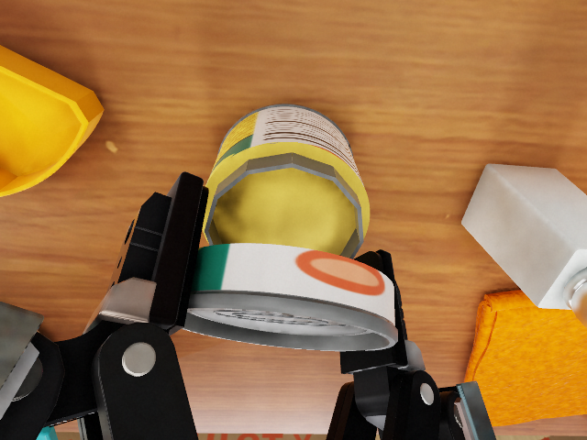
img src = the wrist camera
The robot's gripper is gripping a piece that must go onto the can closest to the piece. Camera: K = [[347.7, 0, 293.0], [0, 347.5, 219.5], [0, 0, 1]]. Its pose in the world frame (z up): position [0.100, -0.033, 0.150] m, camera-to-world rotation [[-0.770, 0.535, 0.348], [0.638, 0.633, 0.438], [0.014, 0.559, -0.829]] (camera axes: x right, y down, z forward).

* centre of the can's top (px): [285, 236]
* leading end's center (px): [283, 284]
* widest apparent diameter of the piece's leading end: 220 px
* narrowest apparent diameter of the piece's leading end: 61 px
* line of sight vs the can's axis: 37°
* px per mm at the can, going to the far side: 2.3
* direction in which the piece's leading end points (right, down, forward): [0.10, -0.89, 0.44]
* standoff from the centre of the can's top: 23.5 mm
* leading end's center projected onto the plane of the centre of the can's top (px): [284, 237]
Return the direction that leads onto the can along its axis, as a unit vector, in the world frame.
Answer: [0.00, 0.00, -1.00]
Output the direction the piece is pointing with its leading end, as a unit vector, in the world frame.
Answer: [-0.40, -0.31, -0.86]
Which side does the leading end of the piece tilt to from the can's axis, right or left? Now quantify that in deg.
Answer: right, 6°
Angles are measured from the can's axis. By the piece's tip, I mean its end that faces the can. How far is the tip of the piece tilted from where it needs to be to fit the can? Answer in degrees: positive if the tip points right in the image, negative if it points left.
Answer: +6°
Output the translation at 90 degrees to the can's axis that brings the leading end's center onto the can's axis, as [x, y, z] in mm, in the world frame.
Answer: [-0.5, 0.0, 0.0]
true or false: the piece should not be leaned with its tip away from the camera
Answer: false
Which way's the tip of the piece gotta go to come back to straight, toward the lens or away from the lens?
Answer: Away
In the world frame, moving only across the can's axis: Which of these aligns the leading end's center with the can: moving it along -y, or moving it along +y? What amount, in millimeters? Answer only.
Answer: 0.0 mm
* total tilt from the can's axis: 31°
